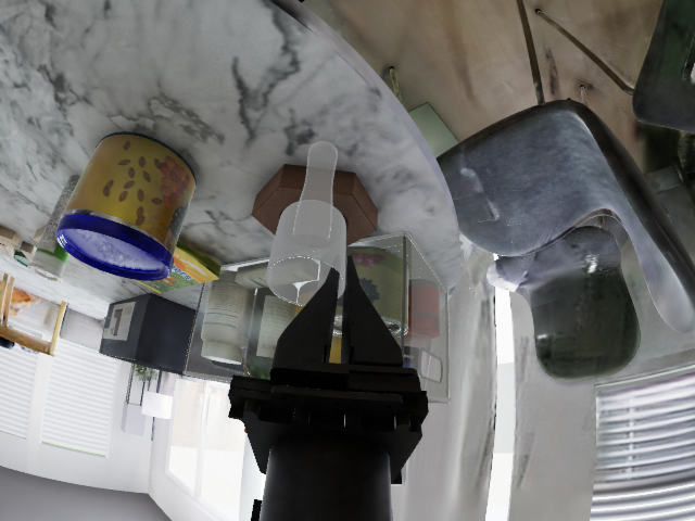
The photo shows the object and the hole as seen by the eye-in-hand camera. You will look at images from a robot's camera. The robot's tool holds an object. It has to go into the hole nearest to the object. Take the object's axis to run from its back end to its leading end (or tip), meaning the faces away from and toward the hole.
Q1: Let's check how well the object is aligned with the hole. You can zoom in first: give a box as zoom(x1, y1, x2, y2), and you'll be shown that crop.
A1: zoom(240, 140, 460, 360)
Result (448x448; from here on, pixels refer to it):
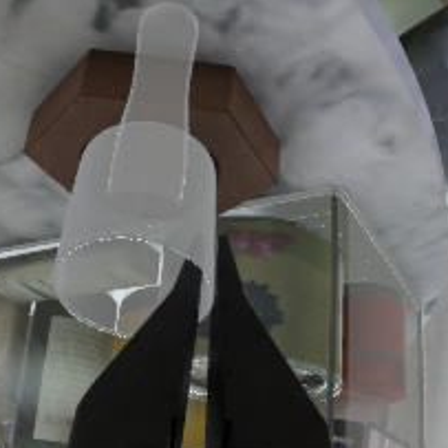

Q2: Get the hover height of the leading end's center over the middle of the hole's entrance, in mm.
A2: 8.5 mm

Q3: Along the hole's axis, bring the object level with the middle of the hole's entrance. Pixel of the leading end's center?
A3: (151, 148)

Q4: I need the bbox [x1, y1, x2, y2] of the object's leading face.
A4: [81, 119, 215, 216]

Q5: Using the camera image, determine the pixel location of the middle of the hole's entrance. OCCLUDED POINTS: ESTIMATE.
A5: (149, 168)

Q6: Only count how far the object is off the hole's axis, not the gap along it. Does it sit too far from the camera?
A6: No.

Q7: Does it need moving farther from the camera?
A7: Yes.

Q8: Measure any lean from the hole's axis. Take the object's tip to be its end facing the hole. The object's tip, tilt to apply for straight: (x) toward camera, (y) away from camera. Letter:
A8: x

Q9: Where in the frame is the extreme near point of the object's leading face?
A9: (155, 119)

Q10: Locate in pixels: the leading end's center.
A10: (148, 171)

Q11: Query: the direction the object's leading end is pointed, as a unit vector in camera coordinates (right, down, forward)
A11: [0.03, -0.76, 0.64]
